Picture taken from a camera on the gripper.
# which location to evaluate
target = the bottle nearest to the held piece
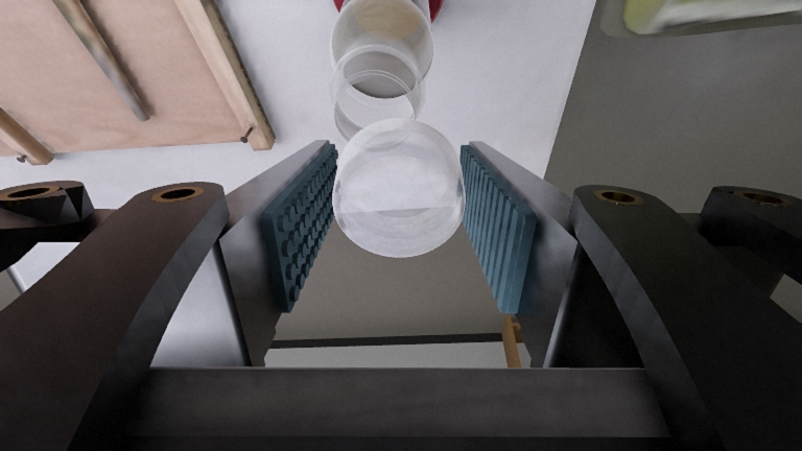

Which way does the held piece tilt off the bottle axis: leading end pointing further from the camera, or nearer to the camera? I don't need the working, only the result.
Further
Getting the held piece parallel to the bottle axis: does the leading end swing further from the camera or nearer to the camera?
Nearer
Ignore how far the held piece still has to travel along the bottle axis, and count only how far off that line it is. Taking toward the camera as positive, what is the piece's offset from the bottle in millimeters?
-2.5 mm
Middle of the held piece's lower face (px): (399,177)
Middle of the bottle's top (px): (375,115)
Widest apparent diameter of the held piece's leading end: 123 px
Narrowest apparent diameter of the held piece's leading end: 109 px
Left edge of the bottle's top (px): (333,111)
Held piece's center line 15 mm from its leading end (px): (398,200)
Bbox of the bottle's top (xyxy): [333, 75, 415, 149]
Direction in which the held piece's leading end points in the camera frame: [0.01, -0.59, 0.80]
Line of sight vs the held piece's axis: 28 degrees
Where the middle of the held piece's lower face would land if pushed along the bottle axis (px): (401,123)
